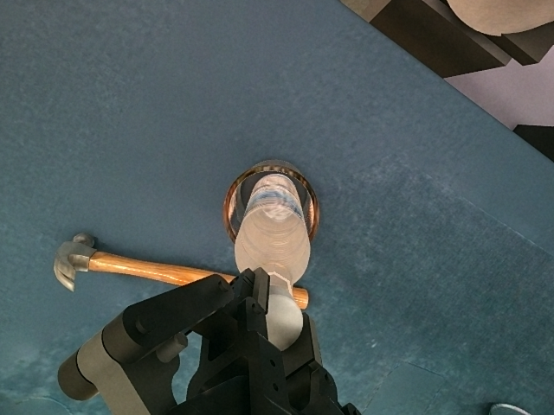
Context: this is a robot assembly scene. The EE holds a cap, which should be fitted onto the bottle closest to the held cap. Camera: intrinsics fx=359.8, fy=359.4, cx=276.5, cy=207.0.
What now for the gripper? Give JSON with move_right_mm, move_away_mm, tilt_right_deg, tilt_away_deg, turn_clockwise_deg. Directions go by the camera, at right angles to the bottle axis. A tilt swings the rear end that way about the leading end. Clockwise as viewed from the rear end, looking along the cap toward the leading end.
{"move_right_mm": 0.2, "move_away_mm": -6.6, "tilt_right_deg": -11, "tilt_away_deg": 8, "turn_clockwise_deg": 0}
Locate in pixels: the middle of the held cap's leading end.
[268, 313]
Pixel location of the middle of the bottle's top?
[270, 292]
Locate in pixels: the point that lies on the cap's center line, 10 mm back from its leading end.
[271, 321]
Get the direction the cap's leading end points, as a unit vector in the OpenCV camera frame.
[-0.19, -0.13, 0.97]
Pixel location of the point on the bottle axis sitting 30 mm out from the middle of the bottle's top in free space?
[268, 323]
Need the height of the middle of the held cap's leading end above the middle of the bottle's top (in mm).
10
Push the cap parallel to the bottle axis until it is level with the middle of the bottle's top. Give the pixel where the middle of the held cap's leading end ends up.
[269, 303]
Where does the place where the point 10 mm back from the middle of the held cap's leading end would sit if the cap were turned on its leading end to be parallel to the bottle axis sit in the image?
[267, 324]
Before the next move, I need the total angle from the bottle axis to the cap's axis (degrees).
13.6
